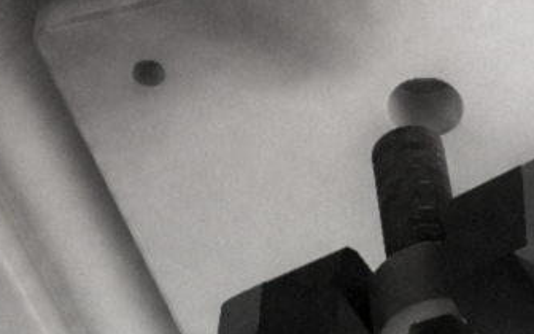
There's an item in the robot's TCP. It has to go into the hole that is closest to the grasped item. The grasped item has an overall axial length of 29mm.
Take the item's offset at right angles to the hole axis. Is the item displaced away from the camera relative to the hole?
No

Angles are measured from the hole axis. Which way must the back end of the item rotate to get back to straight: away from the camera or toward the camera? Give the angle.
Toward the camera, 5.1°

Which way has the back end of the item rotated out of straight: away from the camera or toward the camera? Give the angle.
Away from the camera, 5.1°

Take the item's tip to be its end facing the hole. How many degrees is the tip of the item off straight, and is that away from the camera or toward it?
5.1°, toward the camera

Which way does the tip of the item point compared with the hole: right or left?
Left

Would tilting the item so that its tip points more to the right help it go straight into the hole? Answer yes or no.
yes

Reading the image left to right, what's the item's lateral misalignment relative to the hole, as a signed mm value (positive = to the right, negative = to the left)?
-2 mm

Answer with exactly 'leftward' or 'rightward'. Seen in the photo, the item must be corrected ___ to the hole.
rightward

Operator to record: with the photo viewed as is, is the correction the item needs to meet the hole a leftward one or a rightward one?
Rightward
